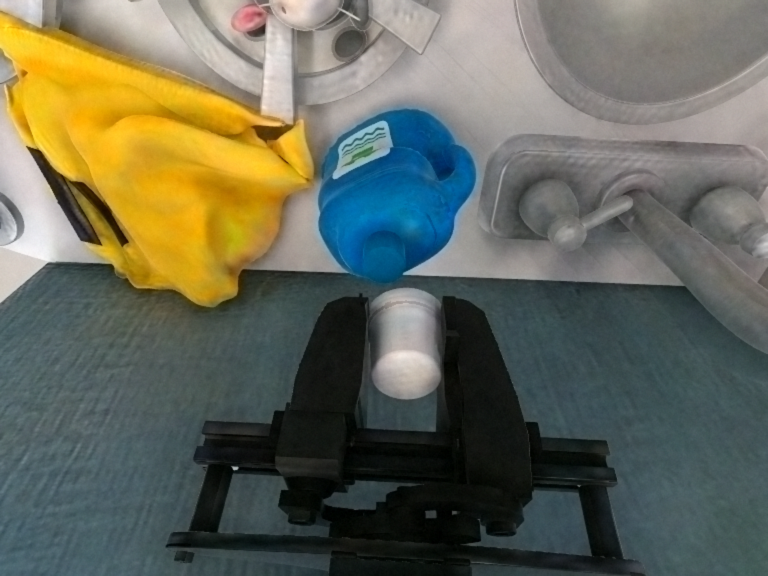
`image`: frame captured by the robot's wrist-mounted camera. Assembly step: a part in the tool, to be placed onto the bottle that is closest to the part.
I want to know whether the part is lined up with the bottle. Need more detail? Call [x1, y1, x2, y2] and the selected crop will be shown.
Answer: [280, 190, 510, 420]
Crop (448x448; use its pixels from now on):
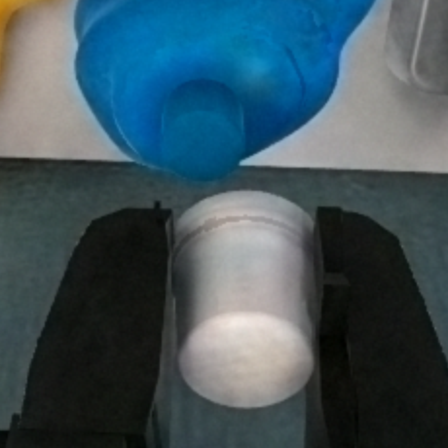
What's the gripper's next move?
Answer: Move the part 6.7 mm left and 4.1 mm closer to the camera. Then push it straight on.
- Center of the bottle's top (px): (202, 148)
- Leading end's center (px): (244, 251)
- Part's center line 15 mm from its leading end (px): (245, 318)
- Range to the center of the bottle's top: 15.1 cm
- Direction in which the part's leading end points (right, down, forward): [0.03, -0.58, 0.81]
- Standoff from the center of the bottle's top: 24.6 mm
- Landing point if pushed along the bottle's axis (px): (239, 166)
